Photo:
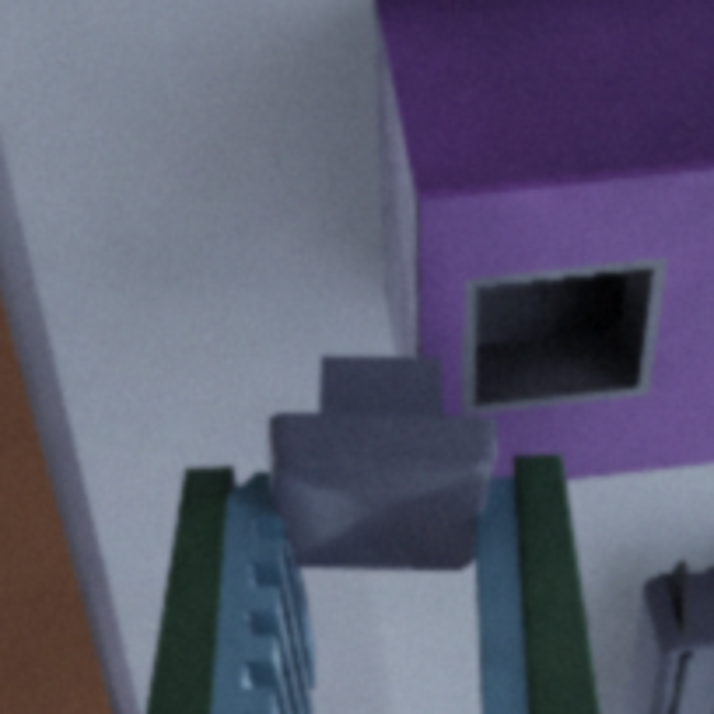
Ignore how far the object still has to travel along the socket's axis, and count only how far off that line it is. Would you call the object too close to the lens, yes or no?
Yes
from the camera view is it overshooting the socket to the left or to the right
to the left
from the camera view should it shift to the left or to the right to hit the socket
to the right
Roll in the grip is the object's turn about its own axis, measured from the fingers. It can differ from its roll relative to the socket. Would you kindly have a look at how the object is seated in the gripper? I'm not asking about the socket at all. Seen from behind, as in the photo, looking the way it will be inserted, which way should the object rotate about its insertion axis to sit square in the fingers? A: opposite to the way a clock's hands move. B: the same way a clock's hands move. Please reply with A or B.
A
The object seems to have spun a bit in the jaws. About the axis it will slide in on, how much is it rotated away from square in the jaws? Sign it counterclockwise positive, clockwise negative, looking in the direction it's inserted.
-7°
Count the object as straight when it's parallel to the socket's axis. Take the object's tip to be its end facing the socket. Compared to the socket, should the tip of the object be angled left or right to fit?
Left.
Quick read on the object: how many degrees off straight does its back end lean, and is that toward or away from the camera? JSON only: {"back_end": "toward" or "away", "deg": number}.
{"back_end": "away", "deg": 8}
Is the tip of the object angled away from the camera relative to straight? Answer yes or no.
no
